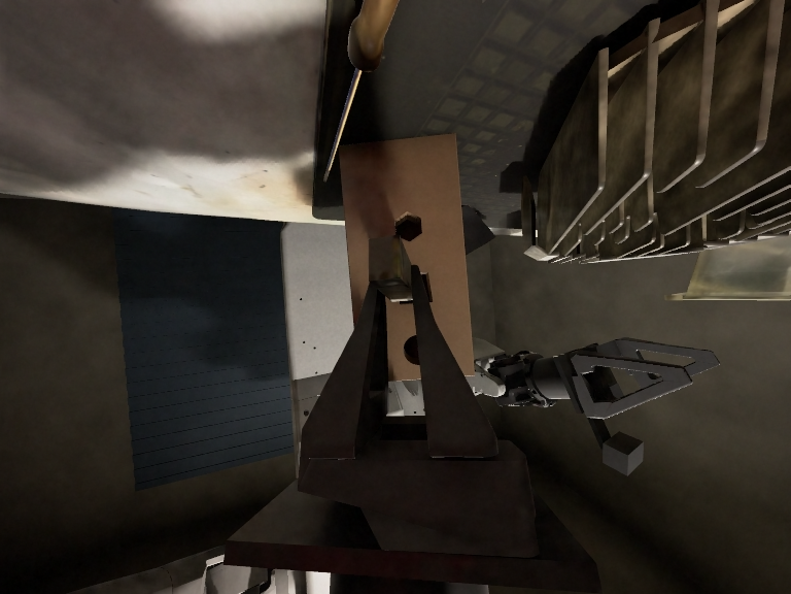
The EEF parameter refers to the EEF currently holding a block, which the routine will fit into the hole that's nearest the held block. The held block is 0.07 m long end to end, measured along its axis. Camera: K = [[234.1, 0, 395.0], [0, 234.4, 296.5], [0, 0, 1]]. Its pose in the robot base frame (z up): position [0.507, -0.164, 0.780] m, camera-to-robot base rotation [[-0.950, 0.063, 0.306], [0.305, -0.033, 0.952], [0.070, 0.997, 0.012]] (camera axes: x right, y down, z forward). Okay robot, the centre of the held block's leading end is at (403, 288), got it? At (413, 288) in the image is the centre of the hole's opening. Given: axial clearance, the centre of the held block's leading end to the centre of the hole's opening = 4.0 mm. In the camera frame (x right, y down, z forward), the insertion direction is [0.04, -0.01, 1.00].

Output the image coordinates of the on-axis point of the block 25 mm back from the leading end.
(398, 281)

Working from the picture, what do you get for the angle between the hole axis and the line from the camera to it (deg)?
2.6

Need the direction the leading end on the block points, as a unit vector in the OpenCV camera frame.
[0.15, 0.14, 0.98]

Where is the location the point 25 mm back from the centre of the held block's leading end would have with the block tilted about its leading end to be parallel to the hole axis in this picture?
(403, 287)

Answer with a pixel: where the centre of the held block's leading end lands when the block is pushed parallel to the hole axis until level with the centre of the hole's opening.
(403, 289)

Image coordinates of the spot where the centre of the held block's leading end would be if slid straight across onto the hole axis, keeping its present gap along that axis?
(413, 288)

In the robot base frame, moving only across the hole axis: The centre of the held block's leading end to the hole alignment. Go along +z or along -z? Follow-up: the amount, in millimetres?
0.1 mm +z

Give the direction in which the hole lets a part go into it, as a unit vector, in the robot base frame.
[0.27, 0.96, 0.00]

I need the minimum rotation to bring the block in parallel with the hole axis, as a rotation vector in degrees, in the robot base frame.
[-9, 2, -6]

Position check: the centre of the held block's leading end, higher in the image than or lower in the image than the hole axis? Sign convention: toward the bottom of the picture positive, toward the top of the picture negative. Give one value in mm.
0.4

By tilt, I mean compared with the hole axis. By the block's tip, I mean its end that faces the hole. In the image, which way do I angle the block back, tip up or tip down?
Tip up

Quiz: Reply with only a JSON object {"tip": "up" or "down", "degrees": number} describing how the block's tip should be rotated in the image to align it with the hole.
{"tip": "up", "degrees": 8.6}

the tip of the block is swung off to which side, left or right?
right

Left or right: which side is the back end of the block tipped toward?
Left
